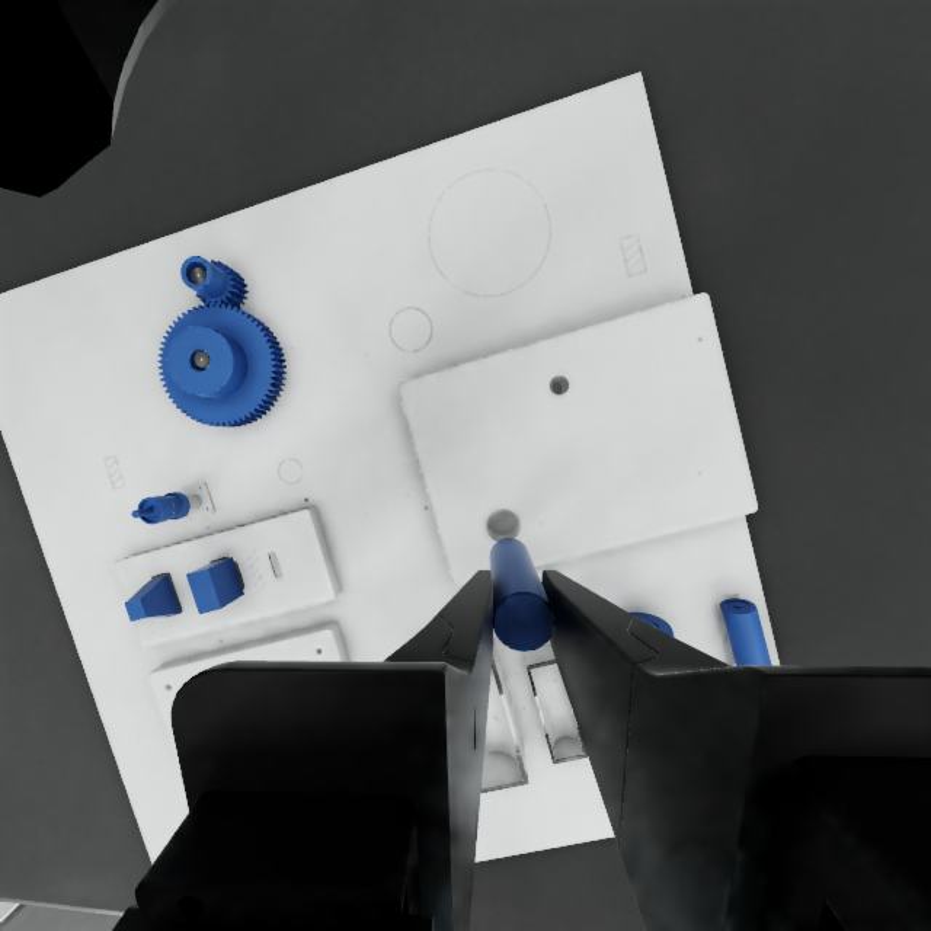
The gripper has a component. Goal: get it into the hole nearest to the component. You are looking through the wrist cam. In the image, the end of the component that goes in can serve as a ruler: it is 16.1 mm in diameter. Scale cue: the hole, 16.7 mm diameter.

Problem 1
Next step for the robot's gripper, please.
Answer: Move the component 4.9 mm towards the camera. Then slide it straight in.
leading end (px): x=509, y=557
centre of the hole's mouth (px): x=503, y=526
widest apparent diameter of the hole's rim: 34 px
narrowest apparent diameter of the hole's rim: 33 px
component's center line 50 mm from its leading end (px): x=523, y=622
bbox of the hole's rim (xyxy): [486, 509, 520, 542]
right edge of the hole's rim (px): x=520, y=522
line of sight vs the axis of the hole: 14°
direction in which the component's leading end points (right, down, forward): [0.05, -0.06, 1.00]
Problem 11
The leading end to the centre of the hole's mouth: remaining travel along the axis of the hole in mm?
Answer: Unclear when looking along the axis: about 21 to 39 mm. A side view would help.
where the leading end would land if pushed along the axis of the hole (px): x=504, y=535
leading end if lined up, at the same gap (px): x=507, y=545
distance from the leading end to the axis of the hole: 4.9 mm
